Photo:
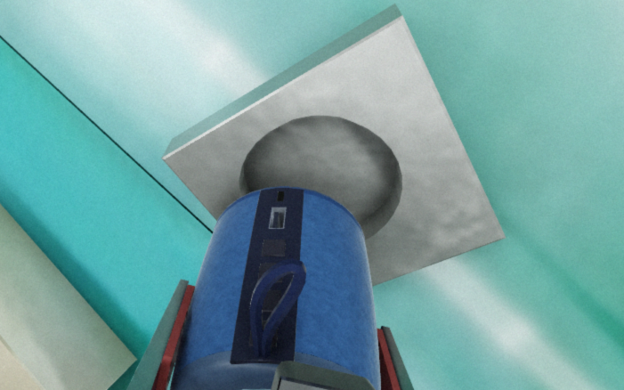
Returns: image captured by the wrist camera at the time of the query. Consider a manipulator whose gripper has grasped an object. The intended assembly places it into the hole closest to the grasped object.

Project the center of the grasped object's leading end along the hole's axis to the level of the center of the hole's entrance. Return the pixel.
(289, 234)

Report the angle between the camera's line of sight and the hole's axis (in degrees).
35°

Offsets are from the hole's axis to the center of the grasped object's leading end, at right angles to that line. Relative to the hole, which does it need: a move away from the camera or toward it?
toward

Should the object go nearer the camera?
Yes

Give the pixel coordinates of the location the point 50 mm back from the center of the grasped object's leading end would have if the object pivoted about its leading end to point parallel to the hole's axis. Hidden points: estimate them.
(282, 326)

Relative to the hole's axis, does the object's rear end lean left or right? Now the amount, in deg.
Left, 1°

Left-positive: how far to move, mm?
-14 mm

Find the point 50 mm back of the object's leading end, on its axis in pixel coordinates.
(280, 330)

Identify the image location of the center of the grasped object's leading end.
(288, 244)

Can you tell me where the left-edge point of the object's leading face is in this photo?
(214, 240)

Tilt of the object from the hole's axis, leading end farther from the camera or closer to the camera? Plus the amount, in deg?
Closer, 3°

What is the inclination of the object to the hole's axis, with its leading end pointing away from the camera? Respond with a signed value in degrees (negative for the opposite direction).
-3

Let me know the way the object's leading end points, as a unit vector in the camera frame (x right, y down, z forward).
[0.08, -0.63, 0.77]

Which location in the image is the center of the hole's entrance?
(319, 190)

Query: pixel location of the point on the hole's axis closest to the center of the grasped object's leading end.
(319, 200)
